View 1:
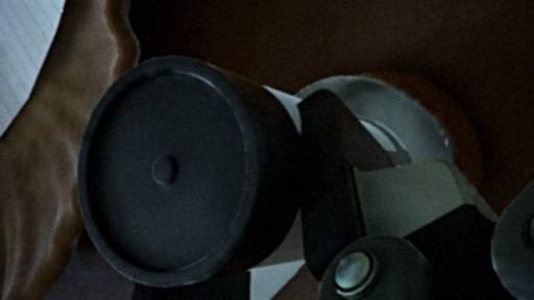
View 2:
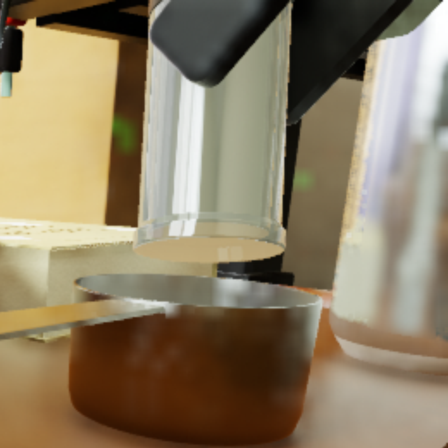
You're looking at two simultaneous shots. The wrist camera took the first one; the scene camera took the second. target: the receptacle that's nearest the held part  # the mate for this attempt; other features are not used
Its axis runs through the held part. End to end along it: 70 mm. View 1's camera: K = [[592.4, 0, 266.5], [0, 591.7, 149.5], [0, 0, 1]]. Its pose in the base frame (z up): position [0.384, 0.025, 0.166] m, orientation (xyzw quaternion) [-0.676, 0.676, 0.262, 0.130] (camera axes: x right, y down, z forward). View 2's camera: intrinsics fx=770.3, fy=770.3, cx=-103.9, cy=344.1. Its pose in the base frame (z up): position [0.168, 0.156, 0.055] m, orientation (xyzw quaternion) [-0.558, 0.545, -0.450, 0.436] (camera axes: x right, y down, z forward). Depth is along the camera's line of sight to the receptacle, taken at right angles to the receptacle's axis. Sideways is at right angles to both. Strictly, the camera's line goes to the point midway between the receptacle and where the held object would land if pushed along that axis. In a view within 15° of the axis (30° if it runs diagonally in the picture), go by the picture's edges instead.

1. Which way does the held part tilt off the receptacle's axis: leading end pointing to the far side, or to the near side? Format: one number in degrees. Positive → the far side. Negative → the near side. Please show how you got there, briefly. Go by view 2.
If it were straight, the held part would be seen about 85° from end-on
It's seen about 100° from end-on
Its rear end leans 100 - 85 = 15° to the far side, so its leading end points to the near side
Answer: -15

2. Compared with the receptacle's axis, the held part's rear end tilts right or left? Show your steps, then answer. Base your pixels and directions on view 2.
Leading end at x=206, y=251
30 mm back along its center line: x=212, y=125
If it were straight, that would be at x=221, y=117
The difference has a component of 7.6 px left
At about 4.67 px/mm, that's 7.6 / 4.67 = 1.6 mm
Its rear end leans asin(1.6 / 30) = 3° that way, so its leading end points right
Answer: left

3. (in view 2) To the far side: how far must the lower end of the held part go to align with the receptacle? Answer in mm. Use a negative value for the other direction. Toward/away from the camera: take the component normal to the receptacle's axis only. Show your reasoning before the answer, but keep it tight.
View 2: leading end at x=206, y=251, receptacle at x=191, y=288
View 1: leading end at x=348, y=185, receptacle at x=351, y=182
Let g be the gap along the axis, d the offset away from view 2's camera, and s the offset to the right in view 2
s ≈ 2.4 mm
In view 2 it looks 8.9 mm out along the axis: 0.99 g + 0.12 d = 8.9
In view 1 it looks 0.9 mm out along the axis: 0.47 g - 0.7 d - 0.54 s = 0.9
Solving: g = 8.7 mm, d = 2.7 mm
Answer: -2.7
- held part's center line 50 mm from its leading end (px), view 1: x=237, y=176
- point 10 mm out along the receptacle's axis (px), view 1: x=333, y=191
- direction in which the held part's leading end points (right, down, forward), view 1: [0.49, 0.08, 0.87]
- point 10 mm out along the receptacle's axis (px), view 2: x=195, y=245
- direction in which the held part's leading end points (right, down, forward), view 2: [-0.07, 1.00, -0.05]
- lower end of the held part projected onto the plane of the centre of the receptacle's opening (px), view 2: x=202, y=287
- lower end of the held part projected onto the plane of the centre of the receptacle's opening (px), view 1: x=362, y=177
